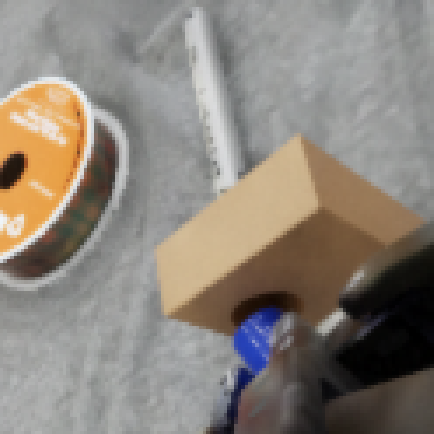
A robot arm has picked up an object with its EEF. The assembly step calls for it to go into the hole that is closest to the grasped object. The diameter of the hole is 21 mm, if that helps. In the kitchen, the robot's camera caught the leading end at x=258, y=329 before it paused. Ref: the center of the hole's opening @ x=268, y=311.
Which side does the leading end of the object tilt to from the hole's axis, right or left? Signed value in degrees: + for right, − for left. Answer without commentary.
-24
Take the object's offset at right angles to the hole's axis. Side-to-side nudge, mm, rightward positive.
3.6 mm
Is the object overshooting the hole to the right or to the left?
left
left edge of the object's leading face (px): x=232, y=346
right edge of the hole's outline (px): x=304, y=303
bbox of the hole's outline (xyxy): [230, 291, 304, 330]
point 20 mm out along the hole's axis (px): x=282, y=376
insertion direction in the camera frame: [-0.19, -0.86, 0.48]
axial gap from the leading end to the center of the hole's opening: 5.5 mm
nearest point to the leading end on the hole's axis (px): x=271, y=328
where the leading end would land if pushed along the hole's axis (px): x=254, y=312
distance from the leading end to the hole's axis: 3.8 mm
